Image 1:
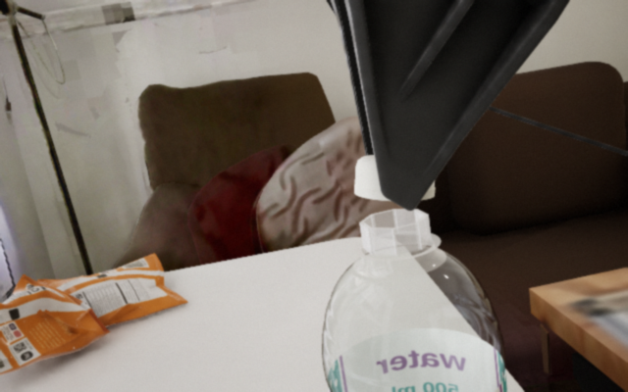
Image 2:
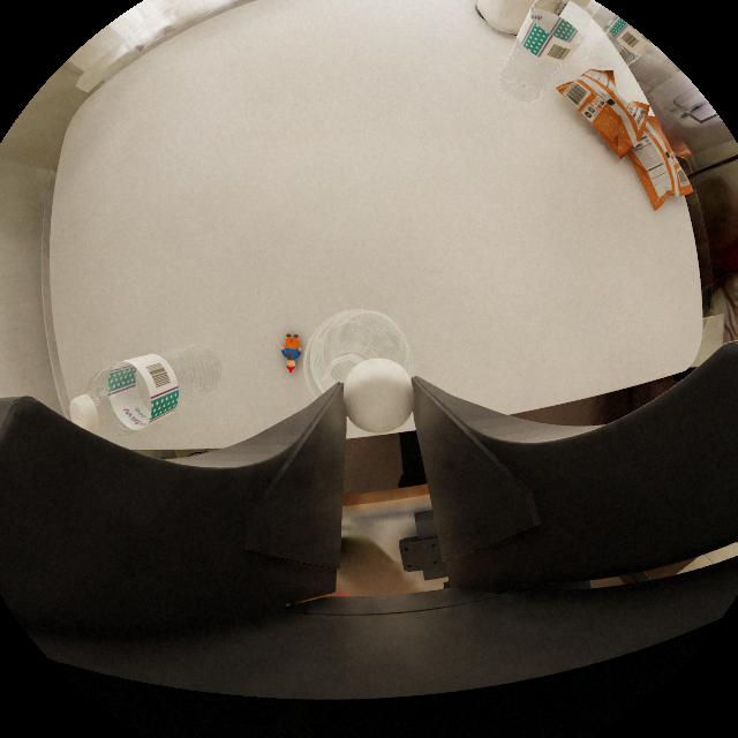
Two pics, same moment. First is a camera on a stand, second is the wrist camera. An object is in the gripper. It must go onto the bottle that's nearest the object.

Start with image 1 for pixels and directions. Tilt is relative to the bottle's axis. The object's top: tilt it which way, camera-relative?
Toward the camera.
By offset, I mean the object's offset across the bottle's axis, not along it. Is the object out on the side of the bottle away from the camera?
Yes
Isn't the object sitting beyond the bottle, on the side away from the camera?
Yes
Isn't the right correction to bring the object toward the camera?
Yes
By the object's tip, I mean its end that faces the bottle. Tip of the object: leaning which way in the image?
Left
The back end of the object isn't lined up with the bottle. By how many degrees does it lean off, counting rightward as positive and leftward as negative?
+9°
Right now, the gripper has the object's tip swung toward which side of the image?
Left
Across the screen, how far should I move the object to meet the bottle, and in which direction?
1 mm to the left
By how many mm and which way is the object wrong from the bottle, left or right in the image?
1 mm right
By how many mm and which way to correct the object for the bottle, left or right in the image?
1 mm left
